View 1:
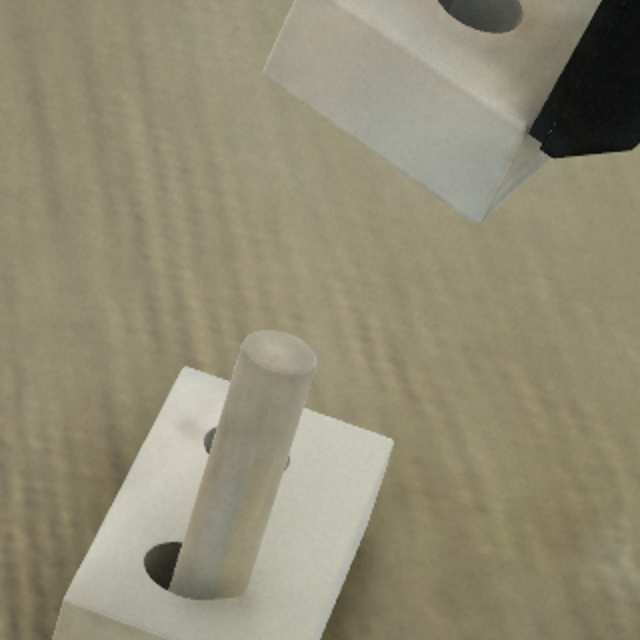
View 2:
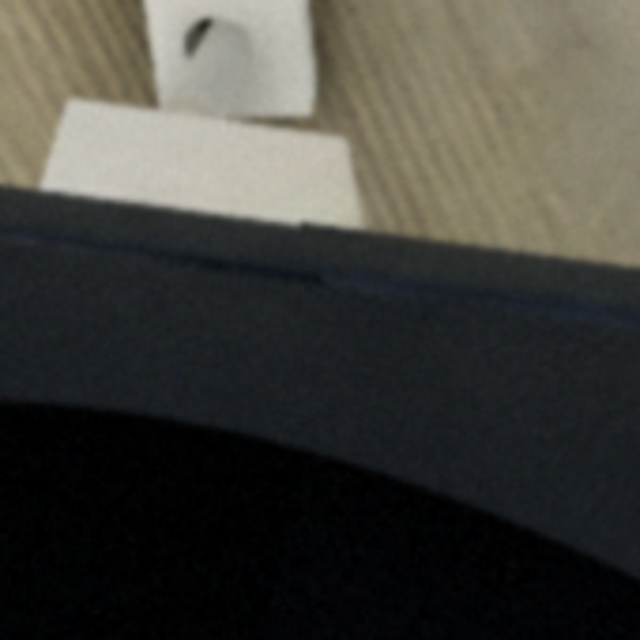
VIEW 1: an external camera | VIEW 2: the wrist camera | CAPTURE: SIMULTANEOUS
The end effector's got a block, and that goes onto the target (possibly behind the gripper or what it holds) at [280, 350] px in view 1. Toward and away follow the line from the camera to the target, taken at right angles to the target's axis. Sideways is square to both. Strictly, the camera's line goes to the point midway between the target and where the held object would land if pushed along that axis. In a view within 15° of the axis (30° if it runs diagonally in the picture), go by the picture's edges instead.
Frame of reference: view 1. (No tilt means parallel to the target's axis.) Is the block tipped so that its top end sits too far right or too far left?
right
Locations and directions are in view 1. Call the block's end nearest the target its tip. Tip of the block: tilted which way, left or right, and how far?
6.9° to the left
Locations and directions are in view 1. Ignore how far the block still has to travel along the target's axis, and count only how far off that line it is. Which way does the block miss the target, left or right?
right
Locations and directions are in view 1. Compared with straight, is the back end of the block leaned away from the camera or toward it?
Toward the camera
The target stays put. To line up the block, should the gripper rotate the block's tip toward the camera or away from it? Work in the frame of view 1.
Rotate the tip 10.0° toward the camera.
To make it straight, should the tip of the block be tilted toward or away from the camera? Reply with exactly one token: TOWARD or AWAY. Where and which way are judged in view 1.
TOWARD
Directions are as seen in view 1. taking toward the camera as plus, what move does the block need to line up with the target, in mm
+2.7 mm
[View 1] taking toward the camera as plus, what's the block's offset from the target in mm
-2.7 mm
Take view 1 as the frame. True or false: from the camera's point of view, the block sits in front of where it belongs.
False
